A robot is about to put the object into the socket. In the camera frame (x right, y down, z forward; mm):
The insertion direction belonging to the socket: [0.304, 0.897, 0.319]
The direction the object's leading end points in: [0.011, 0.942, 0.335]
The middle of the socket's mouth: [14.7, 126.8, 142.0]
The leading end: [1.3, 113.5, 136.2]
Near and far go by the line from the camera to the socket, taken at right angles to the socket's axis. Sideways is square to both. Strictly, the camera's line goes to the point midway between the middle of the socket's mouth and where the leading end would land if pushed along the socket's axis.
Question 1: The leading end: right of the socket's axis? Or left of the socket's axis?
Left
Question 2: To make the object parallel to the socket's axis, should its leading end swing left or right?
Right
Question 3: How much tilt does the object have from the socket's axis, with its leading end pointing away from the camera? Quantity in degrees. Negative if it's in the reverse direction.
7
